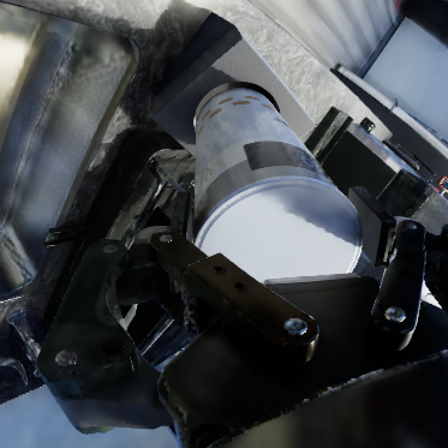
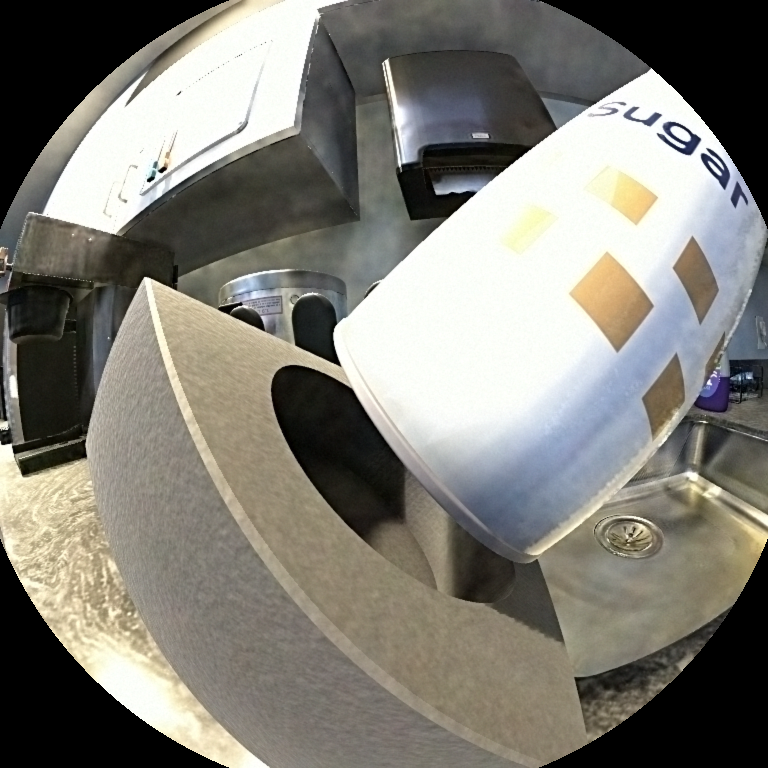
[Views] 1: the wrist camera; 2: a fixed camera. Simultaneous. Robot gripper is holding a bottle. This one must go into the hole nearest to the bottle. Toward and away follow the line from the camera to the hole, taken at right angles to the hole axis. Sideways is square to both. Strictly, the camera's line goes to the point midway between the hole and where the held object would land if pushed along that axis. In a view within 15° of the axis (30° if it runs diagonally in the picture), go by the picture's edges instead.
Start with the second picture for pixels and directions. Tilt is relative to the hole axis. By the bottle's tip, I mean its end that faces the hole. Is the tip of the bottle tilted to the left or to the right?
The tip is tilted to the left.
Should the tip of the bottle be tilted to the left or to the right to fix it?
The tip should be tilted to the right.
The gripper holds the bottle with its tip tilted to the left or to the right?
The tip is tilted to the left.
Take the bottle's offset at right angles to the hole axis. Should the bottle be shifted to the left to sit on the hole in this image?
Yes
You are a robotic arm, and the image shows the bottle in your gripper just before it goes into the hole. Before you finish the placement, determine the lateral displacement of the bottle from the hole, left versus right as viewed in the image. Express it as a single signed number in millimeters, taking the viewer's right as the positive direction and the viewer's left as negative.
+1 mm
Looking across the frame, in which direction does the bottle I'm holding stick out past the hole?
To the right.
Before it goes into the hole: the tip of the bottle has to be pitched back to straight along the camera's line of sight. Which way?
Toward the lens
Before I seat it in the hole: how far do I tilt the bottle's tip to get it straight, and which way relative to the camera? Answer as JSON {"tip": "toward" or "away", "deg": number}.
{"tip": "toward", "deg": 7}
